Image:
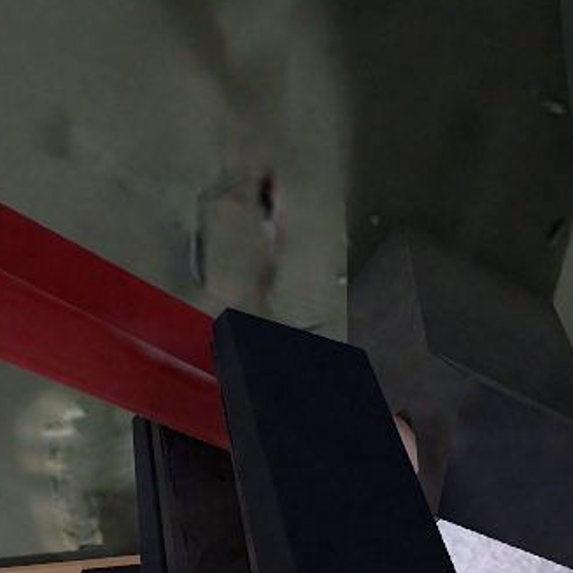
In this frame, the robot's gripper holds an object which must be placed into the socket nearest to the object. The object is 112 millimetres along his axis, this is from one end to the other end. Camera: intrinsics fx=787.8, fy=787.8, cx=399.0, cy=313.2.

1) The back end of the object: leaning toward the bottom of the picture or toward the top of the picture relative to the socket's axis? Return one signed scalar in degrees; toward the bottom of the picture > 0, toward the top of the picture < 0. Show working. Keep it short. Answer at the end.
Leading end at x=407, y=466
50 mm back along its center line: x=125, y=341
If it were straight, that would be at x=121, y=349
The difference has a component of 9.0 px toward the top of the picture
At about 7.13 px/mm, that's 9.0 / 7.13 = 1.3 mm
Its back end leans asin(1.3 / 50) = 1° that way, so its leading end points toward the bottom of the picture
Final answer: -1
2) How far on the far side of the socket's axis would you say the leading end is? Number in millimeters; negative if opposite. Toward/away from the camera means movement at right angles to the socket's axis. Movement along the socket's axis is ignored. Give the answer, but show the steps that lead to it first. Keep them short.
Leading end at x=407, y=466, socket at x=386, y=457
Gap along the axis ≈ 0.3 mm
Pushed straight in, it lands at x=408, y=467
Its miss has a component of 24.4 px to the near side
Scale that way ≈ 2.72 px/mm
Offset = 24.4 / 2.72 = 9.0 mm
Final answer: -9.0
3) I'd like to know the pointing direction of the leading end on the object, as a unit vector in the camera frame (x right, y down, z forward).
[0.81, 0.43, 0.40]
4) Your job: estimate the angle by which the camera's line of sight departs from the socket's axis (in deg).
63°
